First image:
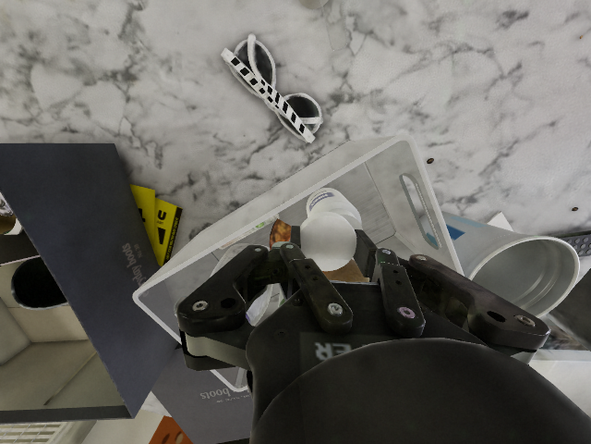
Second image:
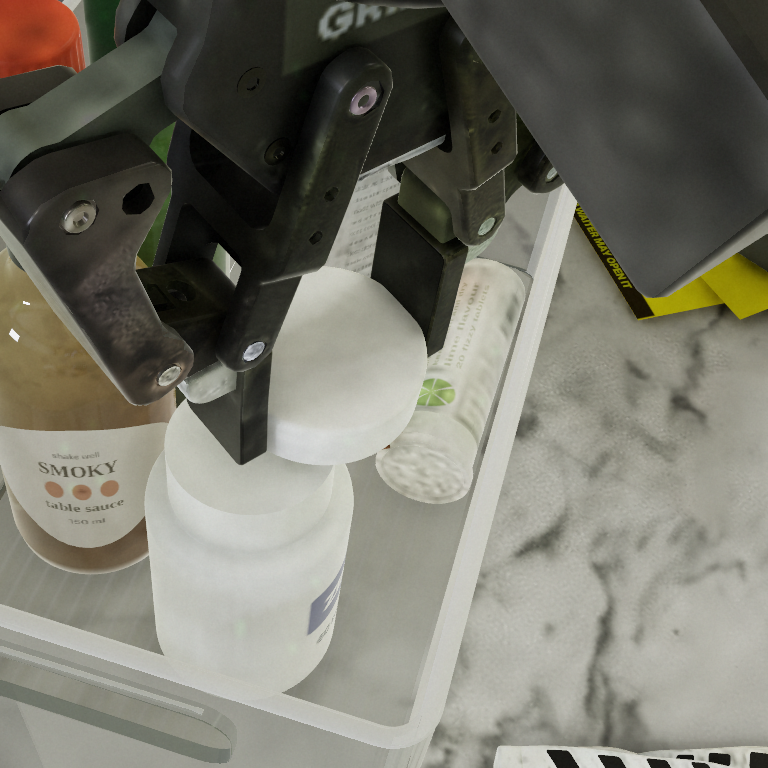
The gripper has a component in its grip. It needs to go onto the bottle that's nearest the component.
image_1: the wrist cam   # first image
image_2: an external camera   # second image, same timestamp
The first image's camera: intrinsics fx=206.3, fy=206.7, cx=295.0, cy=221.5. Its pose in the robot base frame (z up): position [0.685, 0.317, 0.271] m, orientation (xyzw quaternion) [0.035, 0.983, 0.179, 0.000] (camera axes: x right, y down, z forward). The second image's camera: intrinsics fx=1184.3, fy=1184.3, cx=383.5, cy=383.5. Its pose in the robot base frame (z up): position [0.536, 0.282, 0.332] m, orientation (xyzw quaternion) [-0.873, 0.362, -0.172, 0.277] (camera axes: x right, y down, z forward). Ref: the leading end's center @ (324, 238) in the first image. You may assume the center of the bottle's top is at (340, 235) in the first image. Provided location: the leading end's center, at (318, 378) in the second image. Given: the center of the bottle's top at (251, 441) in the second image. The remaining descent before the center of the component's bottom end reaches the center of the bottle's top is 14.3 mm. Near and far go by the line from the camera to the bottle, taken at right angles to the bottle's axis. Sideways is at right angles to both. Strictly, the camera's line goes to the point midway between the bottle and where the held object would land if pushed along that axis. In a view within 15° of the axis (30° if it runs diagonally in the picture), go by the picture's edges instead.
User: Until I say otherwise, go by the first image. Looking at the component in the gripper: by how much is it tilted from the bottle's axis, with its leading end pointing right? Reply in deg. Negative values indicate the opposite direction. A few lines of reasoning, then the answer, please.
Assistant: Leading end at (324, 238)
10 mm back along its center line: (326, 243)
If it were straight, that would be at (326, 244)
The difference has a component of 0.4 px right
At about 1.27 px/mm, that's 0.4 / 1.27 = 0.3 mm
Its rear end leans asin(0.3 / 10) = 2° that way, so its leading end points left
Answer: -2

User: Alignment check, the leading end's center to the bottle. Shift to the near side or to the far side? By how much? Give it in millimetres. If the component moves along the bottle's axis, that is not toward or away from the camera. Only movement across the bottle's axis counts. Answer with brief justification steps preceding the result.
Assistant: The first image: leading end at (324, 238), bottle at (340, 235)
The second image: leading end at (318, 378), bottle at (251, 441)
Let g be the gap along the axis, d the offset away from the first image's camera, and s the offset to the right in the first image
s ≈ -13.7 mm
In the first image it looks -3.5 mm out along the axis: 0.46 g + 0.88 d + 0.07 s = -3.5
In the second image it looks 15.1 mm across the axis (right is positive): -0.91 d - 0.42 s = 15.1
Solving: g = 14.1 mm, d = -10.3 mm
Answer: Far side, 10.3 mm

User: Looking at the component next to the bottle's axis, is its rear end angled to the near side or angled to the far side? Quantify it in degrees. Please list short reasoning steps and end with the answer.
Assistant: Leading end at (324, 238)
10 mm back along its center line: (326, 243)
If it were straight, that would be at (326, 244)
The difference has a component of 0.8 px to the near side
At about 1.13 px/mm, that's 0.8 / 1.13 = 0.7 mm
Its rear end leans asin(0.7 / 10) = 4° that way, so its leading end points to the far side
Answer: Near side, 4°
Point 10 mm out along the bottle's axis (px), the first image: (343, 240)
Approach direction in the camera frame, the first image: [-0.01, -0.35, 0.94]
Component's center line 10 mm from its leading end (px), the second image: (323, 353)
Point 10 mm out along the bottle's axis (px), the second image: (251, 416)
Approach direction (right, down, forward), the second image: [-0.10, 0.61, 0.79]
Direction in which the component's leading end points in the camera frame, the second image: [-0.15, 0.56, 0.82]
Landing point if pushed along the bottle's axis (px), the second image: (315, 414)
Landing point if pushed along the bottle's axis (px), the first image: (322, 231)

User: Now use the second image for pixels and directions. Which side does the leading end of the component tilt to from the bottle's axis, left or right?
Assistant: Left

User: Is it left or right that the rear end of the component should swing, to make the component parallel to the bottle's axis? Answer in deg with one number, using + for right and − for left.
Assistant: -3

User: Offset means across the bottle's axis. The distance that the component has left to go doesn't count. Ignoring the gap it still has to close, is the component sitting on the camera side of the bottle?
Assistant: No

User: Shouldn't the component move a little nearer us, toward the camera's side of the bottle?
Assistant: Yes
